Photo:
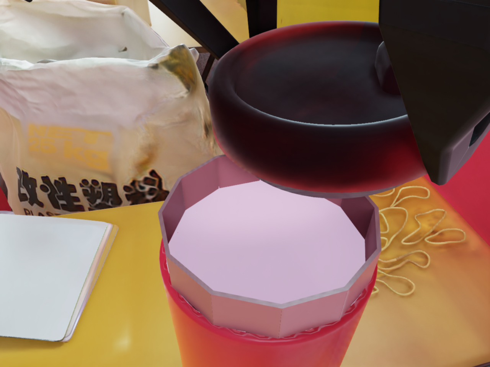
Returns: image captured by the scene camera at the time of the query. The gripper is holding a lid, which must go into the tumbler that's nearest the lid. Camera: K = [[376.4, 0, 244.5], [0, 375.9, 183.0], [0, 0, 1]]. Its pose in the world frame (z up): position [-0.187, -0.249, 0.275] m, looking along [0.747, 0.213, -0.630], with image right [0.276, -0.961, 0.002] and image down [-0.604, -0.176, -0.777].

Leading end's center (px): (329, 132)
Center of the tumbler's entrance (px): (269, 210)
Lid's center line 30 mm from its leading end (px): (335, 54)
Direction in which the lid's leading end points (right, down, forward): [0.08, 0.74, 0.67]
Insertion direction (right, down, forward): [0.00, 0.78, 0.63]
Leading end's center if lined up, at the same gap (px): (271, 171)

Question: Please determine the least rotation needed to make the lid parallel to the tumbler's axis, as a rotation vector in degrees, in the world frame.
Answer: [4, 4, 0]

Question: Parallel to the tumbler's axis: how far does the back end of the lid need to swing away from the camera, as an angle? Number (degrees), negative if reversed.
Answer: 4

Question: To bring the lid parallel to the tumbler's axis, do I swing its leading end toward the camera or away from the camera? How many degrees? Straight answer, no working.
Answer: Toward, 4 degrees

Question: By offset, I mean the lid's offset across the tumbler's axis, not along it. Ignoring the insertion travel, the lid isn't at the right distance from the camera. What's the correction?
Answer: Bring it closer to the camera.

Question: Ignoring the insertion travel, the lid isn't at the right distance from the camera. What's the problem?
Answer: It's too far from the camera.

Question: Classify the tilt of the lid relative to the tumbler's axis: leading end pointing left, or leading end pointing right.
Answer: Right

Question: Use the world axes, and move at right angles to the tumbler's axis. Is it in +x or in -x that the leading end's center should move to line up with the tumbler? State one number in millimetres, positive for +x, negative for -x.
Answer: -29.6

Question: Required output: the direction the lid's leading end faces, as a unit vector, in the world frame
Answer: [0.07, -0.06, -1.00]

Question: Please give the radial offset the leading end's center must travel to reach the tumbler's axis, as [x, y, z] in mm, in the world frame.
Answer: [-29.6, 15.3, 0.0]
